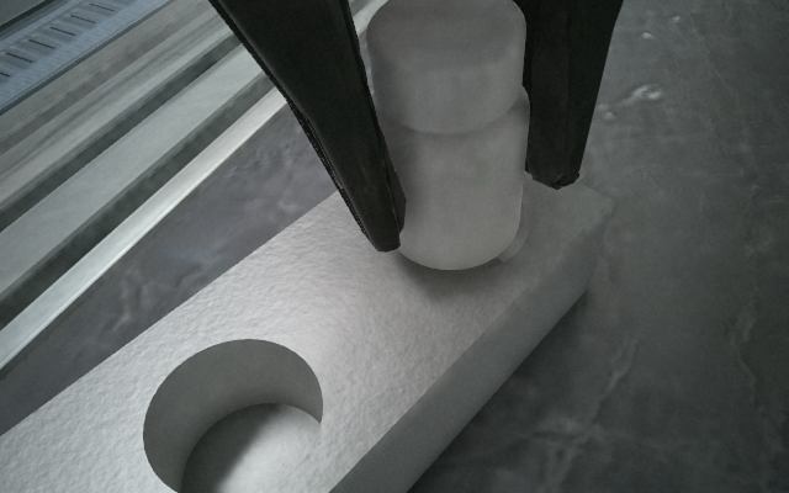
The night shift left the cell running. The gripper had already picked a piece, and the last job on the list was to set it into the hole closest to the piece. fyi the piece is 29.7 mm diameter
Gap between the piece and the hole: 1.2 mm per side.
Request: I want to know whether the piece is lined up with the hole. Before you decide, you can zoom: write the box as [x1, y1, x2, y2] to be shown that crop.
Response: [180, 10, 600, 430]
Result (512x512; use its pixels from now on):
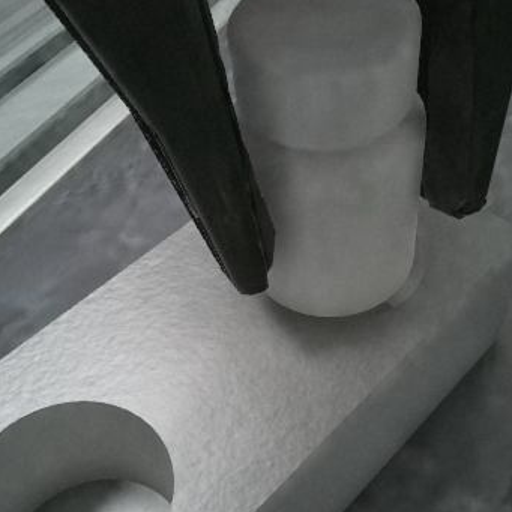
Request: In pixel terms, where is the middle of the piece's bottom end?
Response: (330, 256)
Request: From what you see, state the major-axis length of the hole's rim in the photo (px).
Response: 172 px
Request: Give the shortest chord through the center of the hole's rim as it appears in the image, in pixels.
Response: 121 px
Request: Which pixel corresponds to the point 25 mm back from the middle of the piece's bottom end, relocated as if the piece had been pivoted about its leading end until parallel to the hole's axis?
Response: (336, 147)
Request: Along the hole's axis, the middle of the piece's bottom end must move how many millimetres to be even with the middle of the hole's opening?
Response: 2.0 mm
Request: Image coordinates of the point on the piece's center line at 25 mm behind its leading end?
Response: (327, 157)
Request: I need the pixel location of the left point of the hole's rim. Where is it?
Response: (253, 250)
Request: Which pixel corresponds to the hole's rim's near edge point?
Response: (335, 320)
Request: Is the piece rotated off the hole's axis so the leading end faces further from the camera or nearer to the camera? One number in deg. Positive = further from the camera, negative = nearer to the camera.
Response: 6
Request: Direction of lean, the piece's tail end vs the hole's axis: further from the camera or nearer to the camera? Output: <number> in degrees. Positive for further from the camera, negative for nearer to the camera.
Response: -6
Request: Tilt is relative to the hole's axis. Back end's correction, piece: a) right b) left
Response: a
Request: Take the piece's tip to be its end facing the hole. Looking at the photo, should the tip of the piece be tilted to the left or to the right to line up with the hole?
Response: To the left.
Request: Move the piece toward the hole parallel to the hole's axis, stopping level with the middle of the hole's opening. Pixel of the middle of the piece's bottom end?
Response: (330, 264)
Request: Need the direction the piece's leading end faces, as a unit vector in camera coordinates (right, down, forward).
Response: [0.09, 0.60, 0.80]
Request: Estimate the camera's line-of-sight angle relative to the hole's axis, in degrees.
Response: 45 deg
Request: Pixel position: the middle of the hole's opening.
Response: (338, 254)
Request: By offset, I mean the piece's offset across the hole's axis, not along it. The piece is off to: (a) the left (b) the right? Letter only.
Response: a
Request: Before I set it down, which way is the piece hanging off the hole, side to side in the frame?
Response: Left
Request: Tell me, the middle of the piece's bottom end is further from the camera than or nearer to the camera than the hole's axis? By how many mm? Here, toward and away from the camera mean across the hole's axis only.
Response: nearer, 2.6 mm
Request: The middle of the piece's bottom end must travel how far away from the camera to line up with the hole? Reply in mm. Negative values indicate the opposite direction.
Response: 2.6
